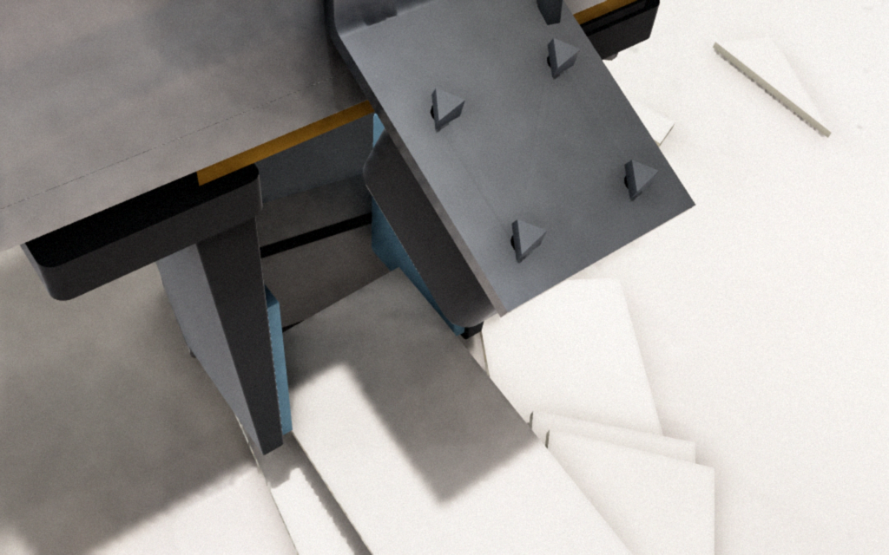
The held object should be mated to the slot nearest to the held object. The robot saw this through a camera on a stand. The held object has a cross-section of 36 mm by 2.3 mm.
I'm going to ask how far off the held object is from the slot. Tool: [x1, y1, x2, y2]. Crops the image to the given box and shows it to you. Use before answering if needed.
[110, 25, 640, 555]
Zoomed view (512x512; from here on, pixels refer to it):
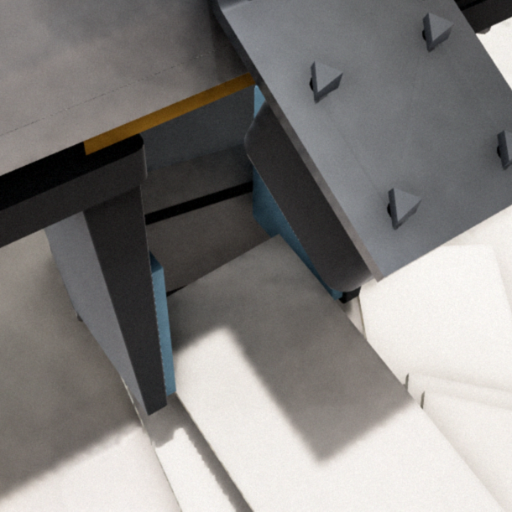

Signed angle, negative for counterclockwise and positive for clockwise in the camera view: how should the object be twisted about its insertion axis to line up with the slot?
6°

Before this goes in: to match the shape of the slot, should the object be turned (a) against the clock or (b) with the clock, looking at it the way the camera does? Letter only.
b

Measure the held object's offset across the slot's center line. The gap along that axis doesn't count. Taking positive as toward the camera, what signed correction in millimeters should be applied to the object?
+3 mm

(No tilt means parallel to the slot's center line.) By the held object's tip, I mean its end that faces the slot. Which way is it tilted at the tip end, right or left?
left

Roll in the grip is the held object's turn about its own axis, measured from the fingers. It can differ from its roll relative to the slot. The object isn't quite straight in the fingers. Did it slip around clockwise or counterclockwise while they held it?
It slipped around counterclockwise, 6 degrees.

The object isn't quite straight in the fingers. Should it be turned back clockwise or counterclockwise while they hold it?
It should be turned back clockwise, 6 degrees.

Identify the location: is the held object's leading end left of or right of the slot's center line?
Left

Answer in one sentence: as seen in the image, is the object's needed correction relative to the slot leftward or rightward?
Its needed correction is rightward.

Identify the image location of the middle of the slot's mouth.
(191, 205)

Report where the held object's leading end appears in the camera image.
(207, 277)

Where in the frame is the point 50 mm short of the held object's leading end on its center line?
(349, 473)

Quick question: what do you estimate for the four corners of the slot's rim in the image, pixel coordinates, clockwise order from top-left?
(104, 227), (272, 174), (271, 185), (106, 237)

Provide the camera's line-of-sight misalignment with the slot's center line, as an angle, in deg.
55°

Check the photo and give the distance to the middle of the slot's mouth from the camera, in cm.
19.5 cm

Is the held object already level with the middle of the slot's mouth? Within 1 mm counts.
No

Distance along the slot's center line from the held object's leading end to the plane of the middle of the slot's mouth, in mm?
15 mm

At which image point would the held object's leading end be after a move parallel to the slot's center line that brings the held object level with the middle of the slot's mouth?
(178, 221)
